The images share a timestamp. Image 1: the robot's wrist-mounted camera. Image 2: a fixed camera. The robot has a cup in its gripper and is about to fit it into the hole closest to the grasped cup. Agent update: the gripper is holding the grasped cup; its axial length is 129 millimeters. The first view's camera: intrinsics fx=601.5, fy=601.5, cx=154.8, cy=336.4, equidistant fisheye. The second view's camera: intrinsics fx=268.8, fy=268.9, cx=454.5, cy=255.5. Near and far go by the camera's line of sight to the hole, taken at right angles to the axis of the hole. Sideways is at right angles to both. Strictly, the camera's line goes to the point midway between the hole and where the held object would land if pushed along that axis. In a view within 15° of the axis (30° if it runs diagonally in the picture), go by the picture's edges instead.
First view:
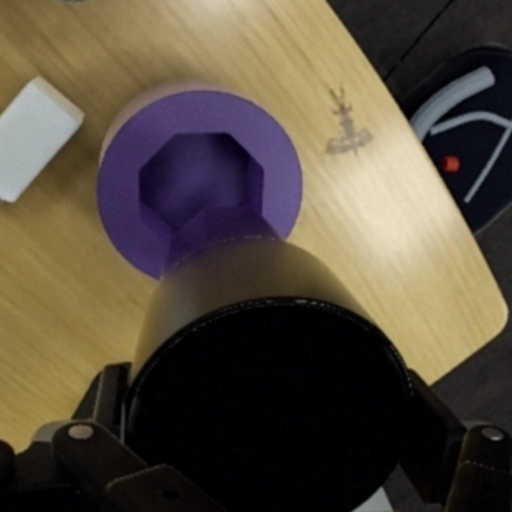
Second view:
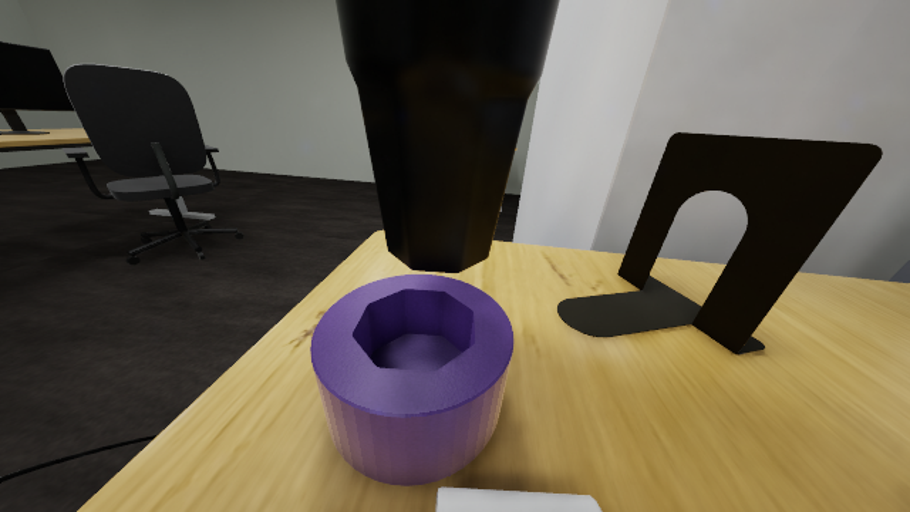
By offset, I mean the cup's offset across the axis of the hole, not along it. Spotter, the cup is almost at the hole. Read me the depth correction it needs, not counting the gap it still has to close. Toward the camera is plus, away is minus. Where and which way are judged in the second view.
+17.7 mm
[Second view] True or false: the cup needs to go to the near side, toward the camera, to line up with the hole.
True
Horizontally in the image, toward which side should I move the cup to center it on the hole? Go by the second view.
The left.
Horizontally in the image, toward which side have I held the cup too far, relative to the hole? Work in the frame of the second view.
The right.
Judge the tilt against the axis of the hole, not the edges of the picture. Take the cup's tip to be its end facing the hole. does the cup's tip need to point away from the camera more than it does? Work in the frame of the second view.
no
